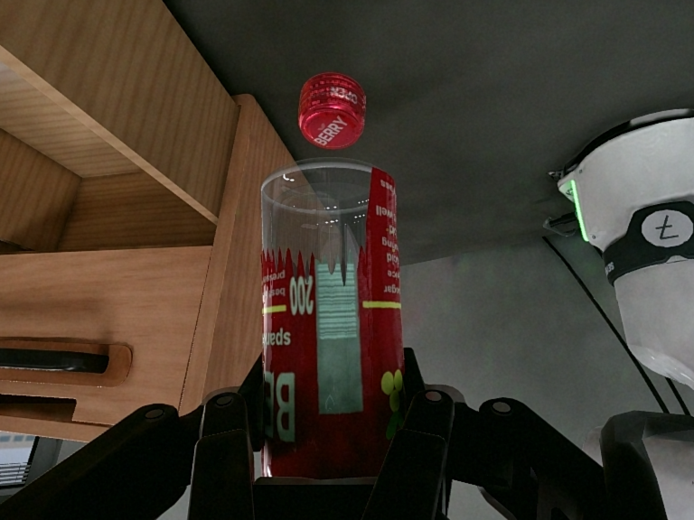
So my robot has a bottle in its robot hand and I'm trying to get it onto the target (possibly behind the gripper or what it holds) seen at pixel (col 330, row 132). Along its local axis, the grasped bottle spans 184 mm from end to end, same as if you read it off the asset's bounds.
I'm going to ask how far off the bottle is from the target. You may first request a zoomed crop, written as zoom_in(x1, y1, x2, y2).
zoom_in(60, 20, 430, 390)
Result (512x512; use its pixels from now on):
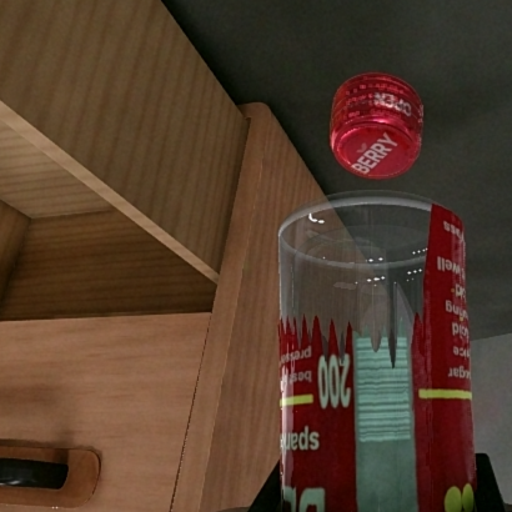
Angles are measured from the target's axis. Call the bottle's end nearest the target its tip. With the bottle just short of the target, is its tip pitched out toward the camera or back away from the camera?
Out toward the camera
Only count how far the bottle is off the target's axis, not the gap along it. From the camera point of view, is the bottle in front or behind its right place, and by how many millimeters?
Behind, 4.9 mm
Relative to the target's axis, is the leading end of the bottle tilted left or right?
Left
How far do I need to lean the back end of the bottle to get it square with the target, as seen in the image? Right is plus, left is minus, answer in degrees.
-6°
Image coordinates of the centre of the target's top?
(374, 155)
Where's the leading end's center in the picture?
(371, 224)
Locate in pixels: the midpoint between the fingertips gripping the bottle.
(384, 479)
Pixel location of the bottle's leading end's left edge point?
(285, 224)
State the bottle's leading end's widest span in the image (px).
171 px
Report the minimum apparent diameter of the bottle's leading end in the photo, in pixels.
67 px
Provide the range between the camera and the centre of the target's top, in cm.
16.3 cm
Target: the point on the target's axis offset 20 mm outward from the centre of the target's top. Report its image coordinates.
(369, 212)
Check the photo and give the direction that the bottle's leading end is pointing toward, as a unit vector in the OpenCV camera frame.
[-0.04, -0.98, 0.19]
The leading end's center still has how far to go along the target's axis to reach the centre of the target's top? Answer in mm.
21.0 mm
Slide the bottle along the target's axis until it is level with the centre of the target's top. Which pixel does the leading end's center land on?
(376, 166)
